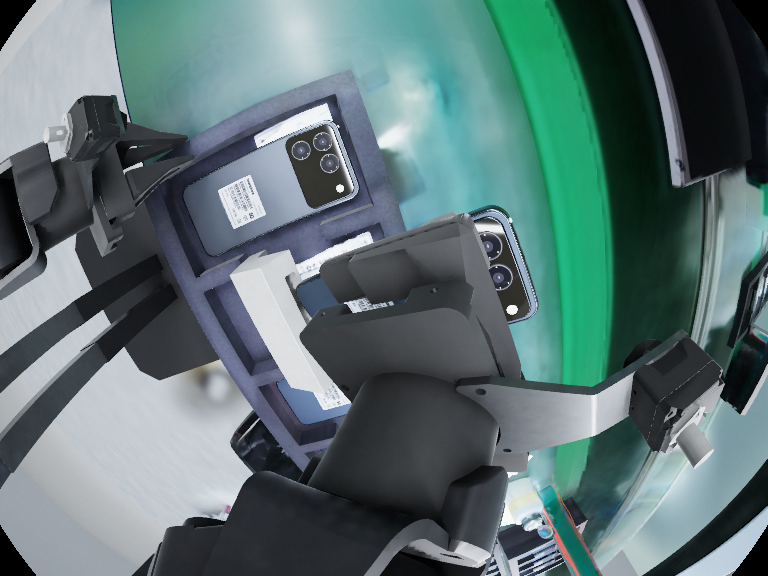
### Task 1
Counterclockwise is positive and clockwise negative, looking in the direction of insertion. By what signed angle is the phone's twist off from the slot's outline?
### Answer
+6°
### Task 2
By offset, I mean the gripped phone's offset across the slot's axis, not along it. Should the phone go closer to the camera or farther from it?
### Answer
Closer
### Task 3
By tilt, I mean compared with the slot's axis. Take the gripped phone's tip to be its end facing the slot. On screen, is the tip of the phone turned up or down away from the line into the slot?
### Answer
down
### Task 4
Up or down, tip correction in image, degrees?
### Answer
Up 11°
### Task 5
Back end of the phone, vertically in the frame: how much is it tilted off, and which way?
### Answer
11°, up
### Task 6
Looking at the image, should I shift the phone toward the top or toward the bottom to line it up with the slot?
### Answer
Shift it toward the top of the image.
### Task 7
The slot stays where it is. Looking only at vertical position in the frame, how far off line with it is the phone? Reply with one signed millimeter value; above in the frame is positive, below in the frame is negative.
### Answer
-4.5 mm
